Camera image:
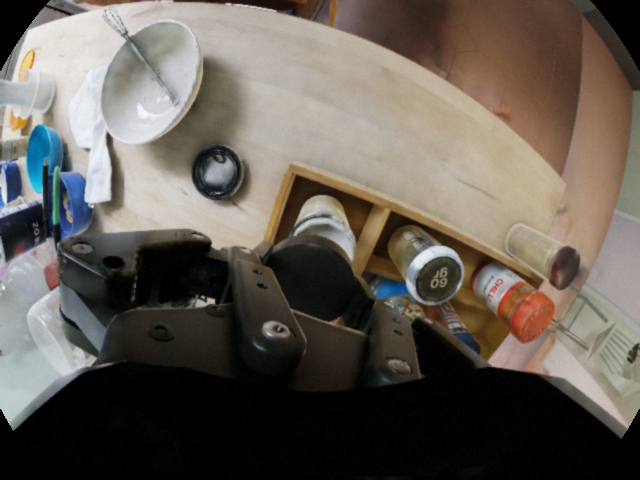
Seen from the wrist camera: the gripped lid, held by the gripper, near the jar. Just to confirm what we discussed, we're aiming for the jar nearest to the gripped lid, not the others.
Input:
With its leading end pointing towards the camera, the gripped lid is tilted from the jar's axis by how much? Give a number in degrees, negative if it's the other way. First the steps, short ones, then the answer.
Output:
If it were straight, the gripped lid would be seen about 28° from end-on
It's seen about 29° from end-on
Its back end leans 29 - 28 = 1° away from the camera, so its leading end points towards the camera
Answer: 1
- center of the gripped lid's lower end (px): x=308, y=277
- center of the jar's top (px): x=321, y=253
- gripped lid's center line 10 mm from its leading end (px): x=307, y=286
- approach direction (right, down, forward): [0.01, -0.33, 0.94]
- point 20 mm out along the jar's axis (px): x=321, y=266
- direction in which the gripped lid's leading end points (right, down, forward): [0.02, -0.34, 0.94]
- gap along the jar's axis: 33.4 mm
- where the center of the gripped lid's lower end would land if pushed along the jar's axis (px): x=311, y=254
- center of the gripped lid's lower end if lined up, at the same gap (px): x=320, y=276
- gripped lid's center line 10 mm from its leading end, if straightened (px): x=307, y=286
